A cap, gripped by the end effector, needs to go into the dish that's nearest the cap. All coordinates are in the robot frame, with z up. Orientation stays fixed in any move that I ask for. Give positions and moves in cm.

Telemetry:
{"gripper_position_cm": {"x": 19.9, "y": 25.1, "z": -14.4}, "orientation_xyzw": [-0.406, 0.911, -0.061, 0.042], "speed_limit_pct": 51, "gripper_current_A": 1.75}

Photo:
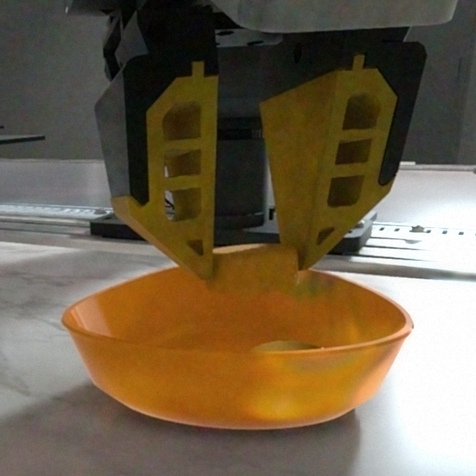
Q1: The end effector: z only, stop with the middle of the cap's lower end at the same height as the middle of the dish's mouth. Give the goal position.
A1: {"x": 19.9, "y": 25.1, "z": -15.1}
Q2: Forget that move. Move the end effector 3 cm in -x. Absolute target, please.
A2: {"x": 16.9, "y": 25.1, "z": -14.4}
